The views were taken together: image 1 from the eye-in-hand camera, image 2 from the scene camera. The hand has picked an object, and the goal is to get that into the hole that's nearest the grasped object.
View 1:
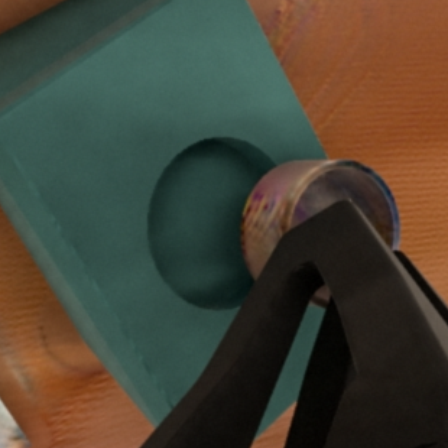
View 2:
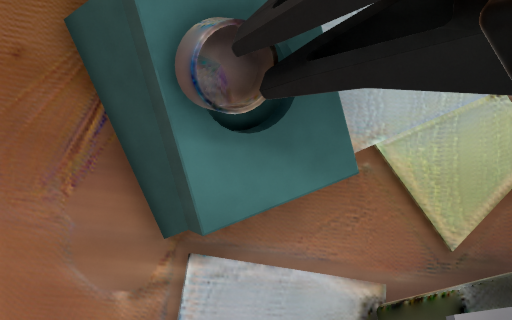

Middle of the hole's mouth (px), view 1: (223, 223)
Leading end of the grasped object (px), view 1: (300, 231)
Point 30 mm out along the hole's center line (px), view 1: (323, 231)
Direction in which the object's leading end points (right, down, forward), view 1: [-0.53, -0.05, 0.85]
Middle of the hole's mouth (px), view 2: (249, 79)
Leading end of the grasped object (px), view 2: (218, 63)
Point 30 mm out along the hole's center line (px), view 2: (294, 88)
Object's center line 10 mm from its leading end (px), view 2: (231, 66)
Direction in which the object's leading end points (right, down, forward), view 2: [-0.41, -0.13, 0.90]
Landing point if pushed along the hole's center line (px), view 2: (210, 62)
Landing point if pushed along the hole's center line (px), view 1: (283, 230)
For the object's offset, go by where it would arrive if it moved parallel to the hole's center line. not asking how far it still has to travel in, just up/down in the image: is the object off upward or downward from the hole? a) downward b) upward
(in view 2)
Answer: b
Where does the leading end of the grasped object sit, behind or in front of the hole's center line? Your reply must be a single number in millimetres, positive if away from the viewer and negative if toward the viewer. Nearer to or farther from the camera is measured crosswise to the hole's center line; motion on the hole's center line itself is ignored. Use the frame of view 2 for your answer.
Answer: -13.3
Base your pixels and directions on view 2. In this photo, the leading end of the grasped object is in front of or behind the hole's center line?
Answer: In front
